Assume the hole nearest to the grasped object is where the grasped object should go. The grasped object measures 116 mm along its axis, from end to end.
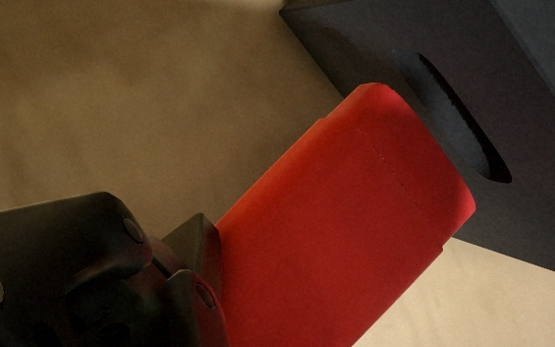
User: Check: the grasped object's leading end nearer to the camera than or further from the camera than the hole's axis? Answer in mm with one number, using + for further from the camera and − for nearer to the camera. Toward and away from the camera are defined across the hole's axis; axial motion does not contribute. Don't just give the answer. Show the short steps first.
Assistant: Leading end at [417, 148], hole at [451, 117]
Gap along the axis ≈ 13.6 mm
Pushed straight in, it lands at [458, 110]
Its miss has a component of 10.0 px nearer to the camera
Scale that way ≈ 1.56 px/mm
Offset = 10.0 / 1.56 = 6.4 mm
So: -6.4

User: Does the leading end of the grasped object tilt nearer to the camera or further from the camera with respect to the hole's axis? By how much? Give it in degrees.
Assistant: Further, 9 degrees
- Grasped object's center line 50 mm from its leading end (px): [273, 295]
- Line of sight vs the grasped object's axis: 63 degrees
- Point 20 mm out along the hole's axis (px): [393, 172]
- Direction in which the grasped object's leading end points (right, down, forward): [0.70, -0.67, 0.24]
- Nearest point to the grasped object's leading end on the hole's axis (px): [412, 154]
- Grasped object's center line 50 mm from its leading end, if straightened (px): [263, 292]
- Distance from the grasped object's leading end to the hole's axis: 6.4 mm
